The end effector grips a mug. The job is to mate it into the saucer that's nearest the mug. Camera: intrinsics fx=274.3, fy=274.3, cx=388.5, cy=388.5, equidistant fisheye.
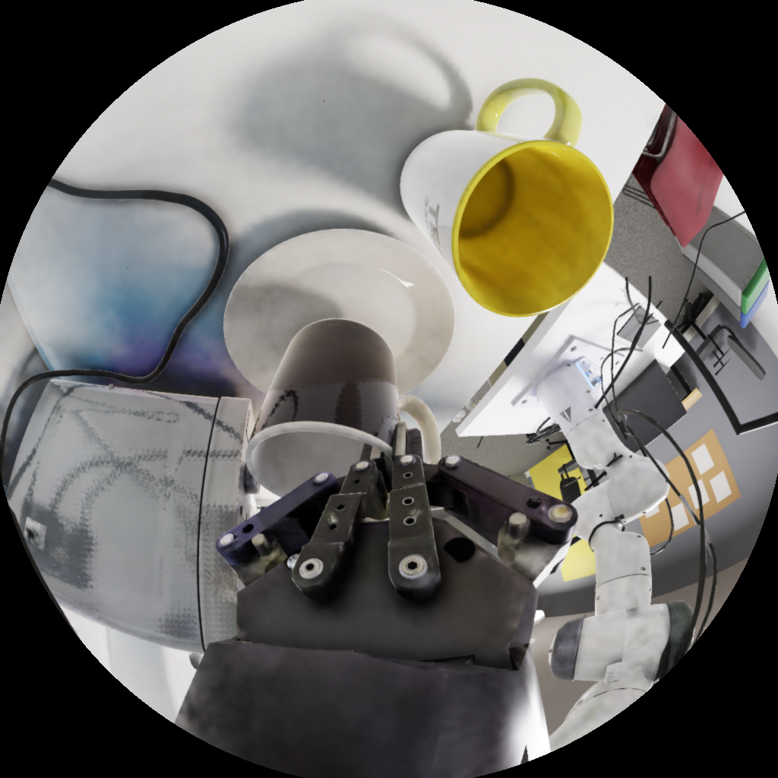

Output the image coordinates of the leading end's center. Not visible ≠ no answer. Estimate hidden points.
(340, 365)

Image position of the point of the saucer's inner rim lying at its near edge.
(338, 232)

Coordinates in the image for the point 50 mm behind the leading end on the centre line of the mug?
(332, 410)

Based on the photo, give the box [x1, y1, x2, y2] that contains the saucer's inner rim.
[226, 233, 453, 410]

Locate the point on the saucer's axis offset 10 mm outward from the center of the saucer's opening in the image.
(341, 353)

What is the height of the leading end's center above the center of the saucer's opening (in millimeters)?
11.9 mm

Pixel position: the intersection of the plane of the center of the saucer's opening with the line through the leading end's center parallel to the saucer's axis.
(339, 354)

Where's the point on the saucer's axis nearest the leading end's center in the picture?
(341, 355)

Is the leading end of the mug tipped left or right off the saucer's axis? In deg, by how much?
Right, 8°

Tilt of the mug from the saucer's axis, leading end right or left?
Right

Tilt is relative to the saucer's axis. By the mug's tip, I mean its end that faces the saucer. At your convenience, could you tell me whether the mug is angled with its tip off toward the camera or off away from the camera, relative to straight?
Away

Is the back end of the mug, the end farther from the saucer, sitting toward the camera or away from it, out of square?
Toward the camera

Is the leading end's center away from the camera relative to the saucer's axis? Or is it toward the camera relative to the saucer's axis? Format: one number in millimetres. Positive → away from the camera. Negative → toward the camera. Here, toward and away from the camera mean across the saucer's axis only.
10.4

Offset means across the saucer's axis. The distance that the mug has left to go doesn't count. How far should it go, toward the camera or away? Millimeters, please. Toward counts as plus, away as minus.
+10.4 mm
